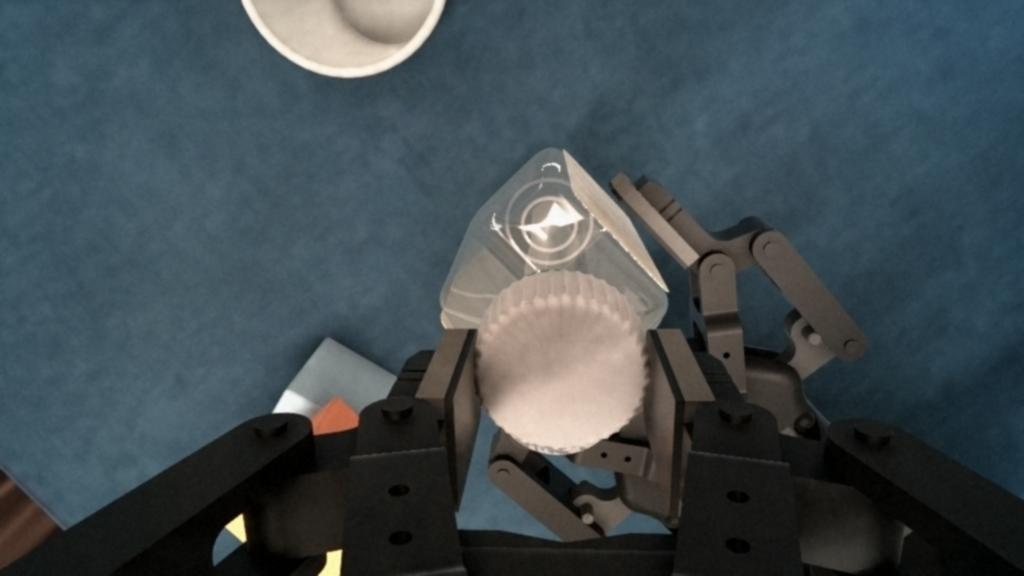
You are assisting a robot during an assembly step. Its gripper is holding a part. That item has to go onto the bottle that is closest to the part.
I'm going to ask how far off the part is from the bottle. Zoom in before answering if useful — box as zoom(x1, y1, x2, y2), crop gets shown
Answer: zoom(180, 76, 680, 576)
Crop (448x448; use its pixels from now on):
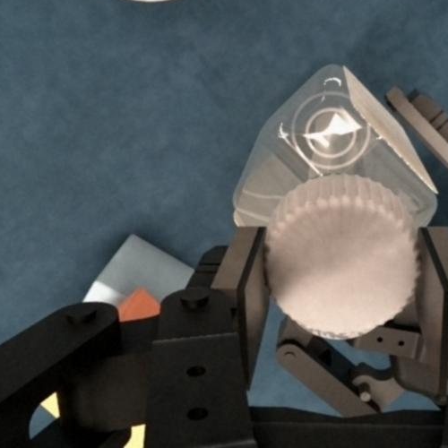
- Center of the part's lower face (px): (340, 241)
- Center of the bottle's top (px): (338, 289)
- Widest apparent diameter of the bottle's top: 114 px
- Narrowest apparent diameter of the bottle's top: 102 px
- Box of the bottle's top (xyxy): [282, 237, 395, 339]
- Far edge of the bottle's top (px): (341, 339)
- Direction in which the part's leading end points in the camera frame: [0.05, -0.40, 0.92]
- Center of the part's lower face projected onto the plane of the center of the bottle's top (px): (339, 227)
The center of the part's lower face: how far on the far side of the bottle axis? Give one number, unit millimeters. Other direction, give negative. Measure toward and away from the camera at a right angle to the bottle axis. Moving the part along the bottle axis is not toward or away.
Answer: -18
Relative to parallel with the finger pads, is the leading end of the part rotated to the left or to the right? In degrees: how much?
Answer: Left, 0.2 deg
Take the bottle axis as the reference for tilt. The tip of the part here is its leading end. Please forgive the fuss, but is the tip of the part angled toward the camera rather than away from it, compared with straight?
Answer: Yes
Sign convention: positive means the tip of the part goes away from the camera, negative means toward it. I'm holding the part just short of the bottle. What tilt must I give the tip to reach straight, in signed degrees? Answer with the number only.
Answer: 5.8
